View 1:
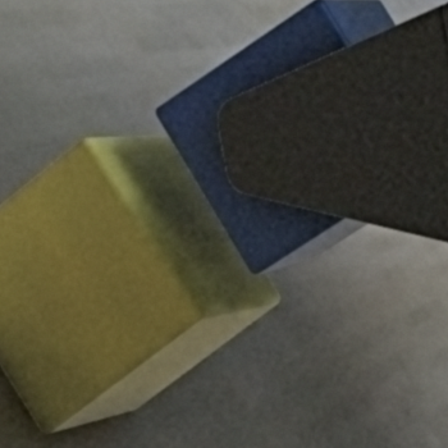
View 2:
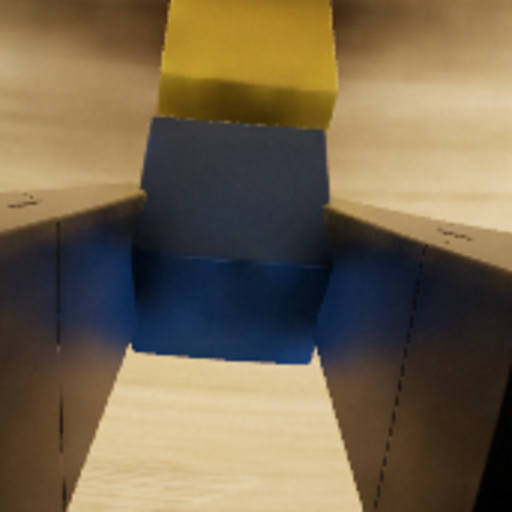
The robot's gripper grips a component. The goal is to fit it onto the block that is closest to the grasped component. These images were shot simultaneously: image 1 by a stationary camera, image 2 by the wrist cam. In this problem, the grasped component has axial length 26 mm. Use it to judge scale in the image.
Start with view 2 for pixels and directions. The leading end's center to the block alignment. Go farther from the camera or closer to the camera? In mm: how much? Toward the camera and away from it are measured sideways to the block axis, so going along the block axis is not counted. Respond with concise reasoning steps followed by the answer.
View 2: leading end at [232, 178], block at [238, 144]
View 1: leading end at [236, 186], block at [188, 219]
Let g be the gap along the axis, d the offset away from view 2's camera, and s the offset to the right in view 2
s ≈ -0.8 mm
In view 2 it looks 5.3 mm out along the axis: 0.73 g + 0.68 d = 5.3
In view 1 it looks 0.4 mm across the axis (down is positive): -0.99 d - 0.11 s = 0.4
Solving: g = 7.6 mm, d = -0.3 mm
Answer: 0.3 mm farther

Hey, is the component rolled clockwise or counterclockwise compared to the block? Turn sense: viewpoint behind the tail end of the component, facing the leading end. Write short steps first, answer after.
Across its leading end, its midline runs from [149, 171] to [316, 184]
Matched to the block, that would run from [149, 167] to [315, 187]
So it's rolled about 3° counterclockwise
Answer: counterclockwise

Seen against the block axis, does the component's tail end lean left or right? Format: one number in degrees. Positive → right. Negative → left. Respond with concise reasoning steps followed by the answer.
Leading end at [232, 178]
20 mm back along its center line: [228, 281]
If it were straight, that would be at [229, 286]
The difference has a component of 1.4 px left
At about 7.36 px/mm, that's 1.4 / 7.36 = 0.2 mm
Its tail end leans asin(0.2 / 20) = 1° that way, so its leading end points right
Answer: -1

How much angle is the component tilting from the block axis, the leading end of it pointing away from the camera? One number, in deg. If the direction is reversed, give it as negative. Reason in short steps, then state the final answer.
If it were straight, the component would be seen about 49° from end-on
It's seen about 45° from end-on
Its tail end leans 49 - 45 = 4° closer to the camera, so its leading end points farther from the camera
Answer: 4
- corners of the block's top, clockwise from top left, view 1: [84, 133], [174, 131], [286, 299], [203, 316]
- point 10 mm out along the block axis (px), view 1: [247, 174]
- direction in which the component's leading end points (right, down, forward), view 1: [-0.79, 0.53, 0.32]
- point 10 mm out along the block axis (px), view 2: [237, 192]
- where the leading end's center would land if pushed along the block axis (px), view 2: [234, 142]
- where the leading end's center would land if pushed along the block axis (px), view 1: [192, 220]

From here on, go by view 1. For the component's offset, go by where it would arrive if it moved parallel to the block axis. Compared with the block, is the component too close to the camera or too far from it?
Too far

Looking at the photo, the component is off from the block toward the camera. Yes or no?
No
